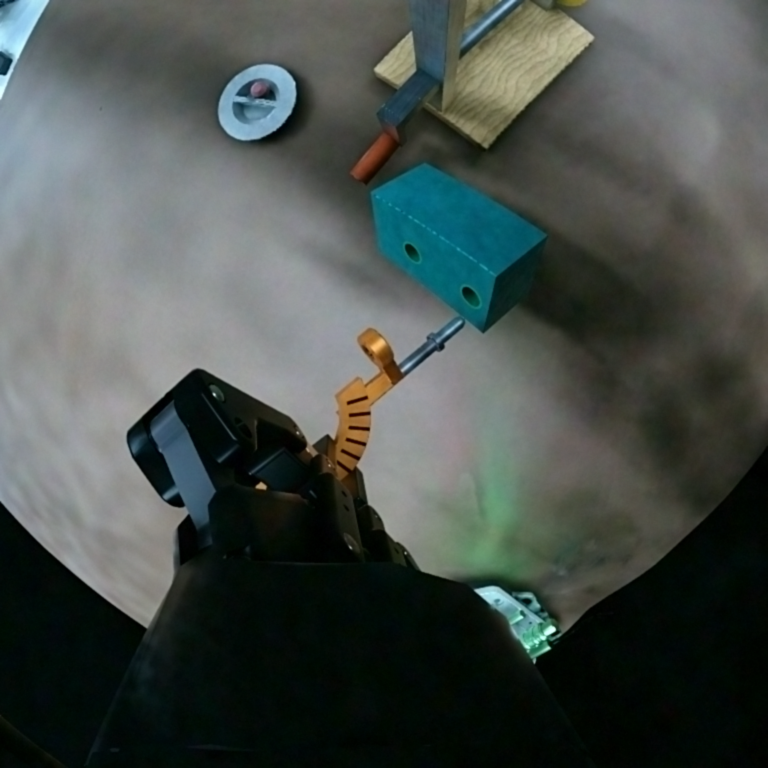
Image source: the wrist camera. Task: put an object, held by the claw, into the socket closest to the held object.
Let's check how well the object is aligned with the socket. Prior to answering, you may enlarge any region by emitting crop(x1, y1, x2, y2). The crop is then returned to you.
crop(420, 270, 530, 380)
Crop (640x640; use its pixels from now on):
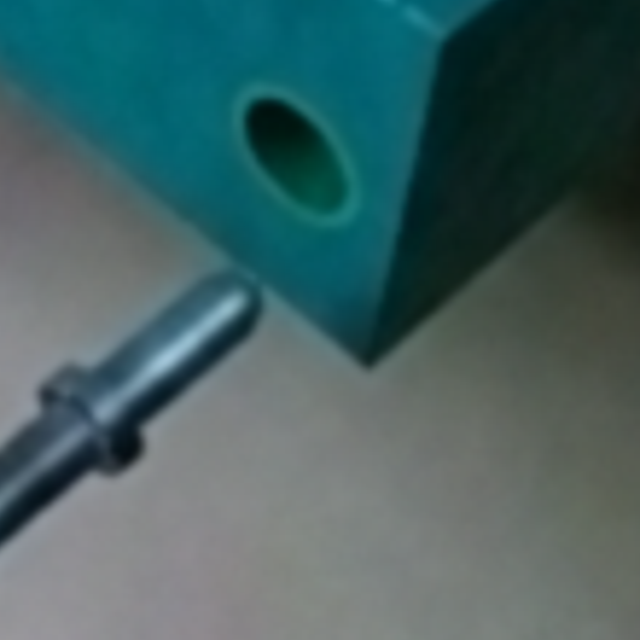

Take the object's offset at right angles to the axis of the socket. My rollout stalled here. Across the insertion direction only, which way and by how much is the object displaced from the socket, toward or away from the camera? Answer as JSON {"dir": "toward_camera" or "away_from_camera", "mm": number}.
{"dir": "away_from_camera", "mm": 2}

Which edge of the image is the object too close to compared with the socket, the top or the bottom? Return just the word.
bottom

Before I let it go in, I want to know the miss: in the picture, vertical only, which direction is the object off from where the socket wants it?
Down
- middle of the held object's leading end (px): x=246, y=289
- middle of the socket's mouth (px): x=295, y=156
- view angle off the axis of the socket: 59 degrees
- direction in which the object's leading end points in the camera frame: [0.76, -0.64, 0.15]
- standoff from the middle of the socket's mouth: 12 mm
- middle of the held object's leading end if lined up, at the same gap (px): x=209, y=225
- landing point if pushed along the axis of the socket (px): x=331, y=219
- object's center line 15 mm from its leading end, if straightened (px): x=134, y=382
